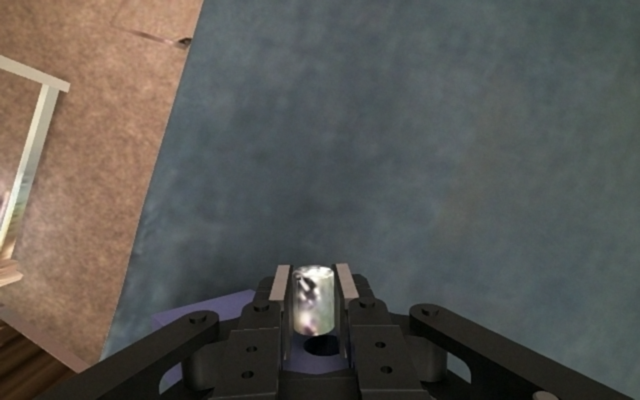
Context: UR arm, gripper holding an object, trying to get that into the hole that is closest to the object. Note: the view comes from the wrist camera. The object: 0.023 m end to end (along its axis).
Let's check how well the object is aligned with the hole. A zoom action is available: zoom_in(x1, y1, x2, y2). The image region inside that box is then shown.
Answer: zoom_in(240, 240, 390, 390)
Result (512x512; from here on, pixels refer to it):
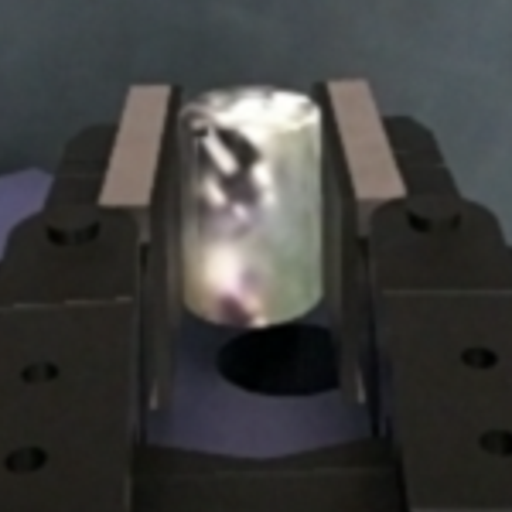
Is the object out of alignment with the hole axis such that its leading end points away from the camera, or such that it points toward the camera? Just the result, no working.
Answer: Away
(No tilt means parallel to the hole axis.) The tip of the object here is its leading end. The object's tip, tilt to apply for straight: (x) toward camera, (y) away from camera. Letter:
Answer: x
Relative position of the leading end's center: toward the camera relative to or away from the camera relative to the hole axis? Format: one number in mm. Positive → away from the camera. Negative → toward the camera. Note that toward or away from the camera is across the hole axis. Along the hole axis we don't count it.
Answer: -0.1
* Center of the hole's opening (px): (292, 358)
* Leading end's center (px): (253, 292)
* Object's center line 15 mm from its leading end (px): (251, 172)
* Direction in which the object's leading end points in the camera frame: [0.01, 0.99, 0.13]
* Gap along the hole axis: 8.3 mm
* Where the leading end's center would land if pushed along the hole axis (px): (253, 359)
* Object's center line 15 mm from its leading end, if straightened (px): (251, 170)
